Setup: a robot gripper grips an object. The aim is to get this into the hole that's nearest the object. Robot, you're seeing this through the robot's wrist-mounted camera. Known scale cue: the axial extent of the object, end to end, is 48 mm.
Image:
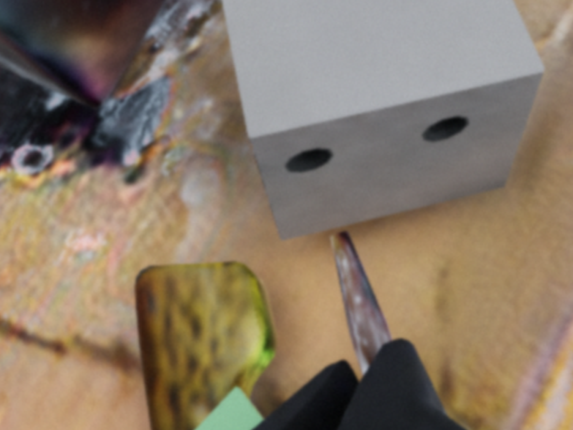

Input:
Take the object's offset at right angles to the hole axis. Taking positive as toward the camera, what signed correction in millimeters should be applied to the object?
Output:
-2 mm
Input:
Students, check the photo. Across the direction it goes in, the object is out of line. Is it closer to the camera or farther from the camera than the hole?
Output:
Closer
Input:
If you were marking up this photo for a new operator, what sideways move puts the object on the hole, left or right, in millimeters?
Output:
Left, 2 mm
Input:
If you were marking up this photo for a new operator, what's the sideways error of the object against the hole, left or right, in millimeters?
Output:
Right, 2 mm
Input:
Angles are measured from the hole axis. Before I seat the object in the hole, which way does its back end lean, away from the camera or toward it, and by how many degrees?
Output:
Away from the camera, by 3 degrees.
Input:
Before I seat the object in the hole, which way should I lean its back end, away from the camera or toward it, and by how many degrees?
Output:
Toward the camera, by 3 degrees.
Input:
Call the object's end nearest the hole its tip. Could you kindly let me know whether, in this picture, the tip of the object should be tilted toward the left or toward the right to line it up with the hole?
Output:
The tip should be tilted toward the right.
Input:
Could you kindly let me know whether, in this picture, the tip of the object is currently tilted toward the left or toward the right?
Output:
The tip is tilted toward the left.
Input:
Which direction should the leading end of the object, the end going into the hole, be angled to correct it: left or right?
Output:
right
